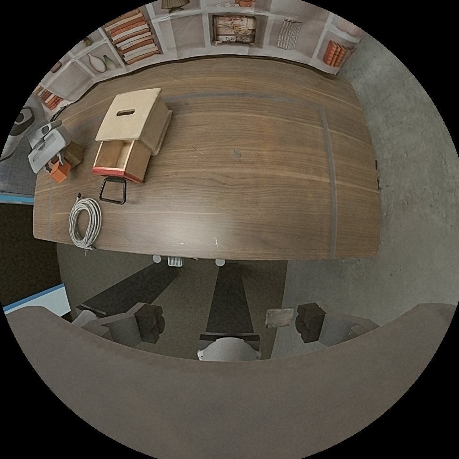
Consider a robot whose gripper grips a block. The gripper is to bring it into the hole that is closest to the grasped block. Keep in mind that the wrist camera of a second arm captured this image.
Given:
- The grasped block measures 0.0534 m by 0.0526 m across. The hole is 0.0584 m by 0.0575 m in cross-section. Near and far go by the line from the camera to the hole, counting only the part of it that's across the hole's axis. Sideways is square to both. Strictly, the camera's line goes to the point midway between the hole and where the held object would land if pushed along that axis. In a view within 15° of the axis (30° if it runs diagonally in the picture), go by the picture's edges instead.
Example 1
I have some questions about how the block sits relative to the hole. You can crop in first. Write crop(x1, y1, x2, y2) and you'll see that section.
crop(0, 130, 100, 230)
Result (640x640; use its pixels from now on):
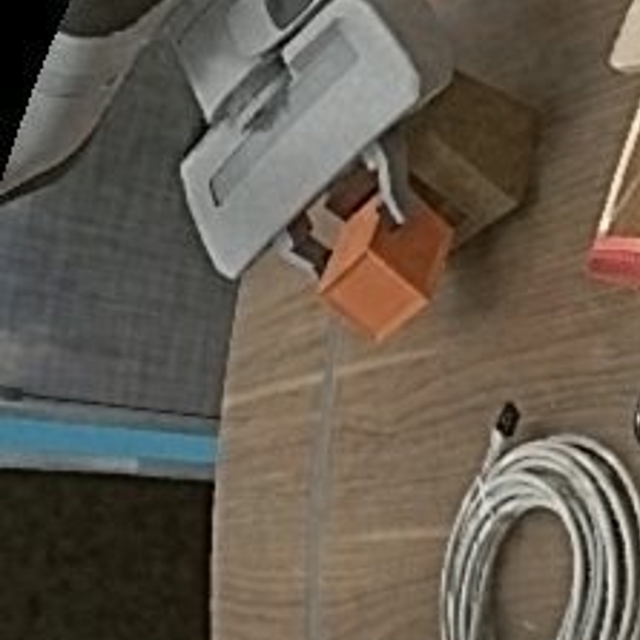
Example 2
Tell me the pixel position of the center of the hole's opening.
(407, 212)
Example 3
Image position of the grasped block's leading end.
(398, 227)
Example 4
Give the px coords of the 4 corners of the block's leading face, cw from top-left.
(343, 224), (397, 175), (455, 230), (401, 275)
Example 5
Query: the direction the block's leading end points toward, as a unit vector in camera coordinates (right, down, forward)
[-0.31, -0.89, 0.34]
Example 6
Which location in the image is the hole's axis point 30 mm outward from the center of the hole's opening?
(392, 256)
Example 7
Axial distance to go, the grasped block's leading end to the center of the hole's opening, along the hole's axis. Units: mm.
10.6 mm
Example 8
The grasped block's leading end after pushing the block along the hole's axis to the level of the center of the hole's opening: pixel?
(404, 211)
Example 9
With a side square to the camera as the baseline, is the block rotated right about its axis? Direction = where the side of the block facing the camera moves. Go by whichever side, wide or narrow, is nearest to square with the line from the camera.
yes
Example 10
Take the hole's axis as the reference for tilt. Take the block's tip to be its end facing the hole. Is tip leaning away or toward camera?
away
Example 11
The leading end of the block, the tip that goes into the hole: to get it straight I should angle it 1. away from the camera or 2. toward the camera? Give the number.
2
